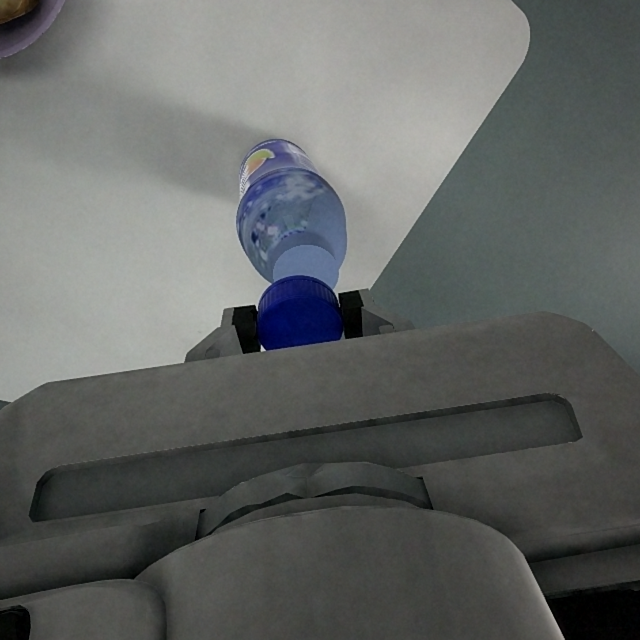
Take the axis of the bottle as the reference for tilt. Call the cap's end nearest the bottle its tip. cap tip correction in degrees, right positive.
-3.1
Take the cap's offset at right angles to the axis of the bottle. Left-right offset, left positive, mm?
8 mm
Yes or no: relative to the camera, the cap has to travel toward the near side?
Yes
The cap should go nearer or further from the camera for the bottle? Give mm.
Nearer, 9 mm.
